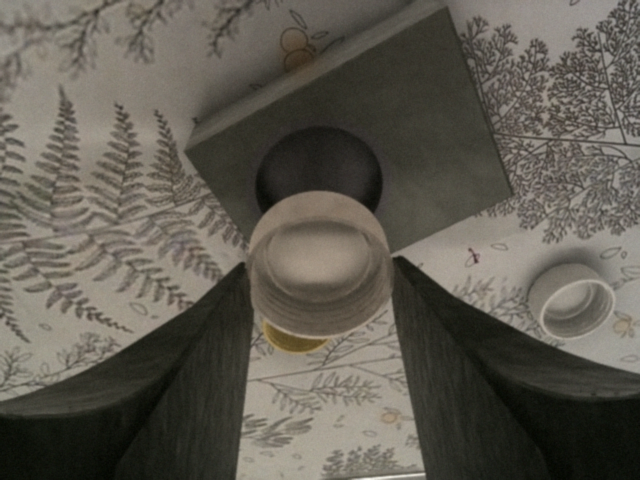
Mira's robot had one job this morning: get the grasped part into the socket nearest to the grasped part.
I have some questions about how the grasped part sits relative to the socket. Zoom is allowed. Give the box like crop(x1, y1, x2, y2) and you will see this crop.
crop(150, 90, 430, 370)
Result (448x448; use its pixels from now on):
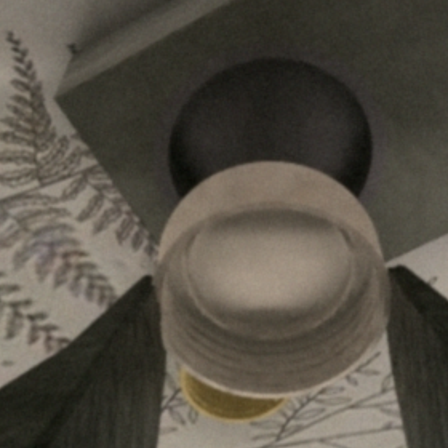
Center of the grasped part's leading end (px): (269, 255)
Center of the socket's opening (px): (271, 157)
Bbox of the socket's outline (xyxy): [168, 57, 372, 245]
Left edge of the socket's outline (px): (170, 174)
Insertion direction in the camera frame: [-0.08, -0.50, 0.86]
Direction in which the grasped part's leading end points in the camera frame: [-0.02, -0.52, 0.86]
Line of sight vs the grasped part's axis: 32°
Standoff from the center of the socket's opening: 21 mm
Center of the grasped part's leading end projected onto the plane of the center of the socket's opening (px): (261, 202)
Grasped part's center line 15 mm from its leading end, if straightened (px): (275, 301)
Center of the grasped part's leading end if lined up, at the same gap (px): (280, 206)

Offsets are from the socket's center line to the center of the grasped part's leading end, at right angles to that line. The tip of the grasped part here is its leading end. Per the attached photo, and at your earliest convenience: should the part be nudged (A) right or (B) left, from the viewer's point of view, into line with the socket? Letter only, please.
A

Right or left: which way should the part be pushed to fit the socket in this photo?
It should be pushed to the right.

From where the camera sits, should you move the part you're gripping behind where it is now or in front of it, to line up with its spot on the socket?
In front

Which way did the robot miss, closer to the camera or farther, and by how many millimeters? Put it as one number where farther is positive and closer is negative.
+10 mm

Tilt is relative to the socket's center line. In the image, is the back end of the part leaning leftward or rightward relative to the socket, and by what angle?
Leftward, 3°

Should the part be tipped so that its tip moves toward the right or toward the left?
Its tip should move toward the left.
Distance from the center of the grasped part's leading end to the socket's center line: 10 mm
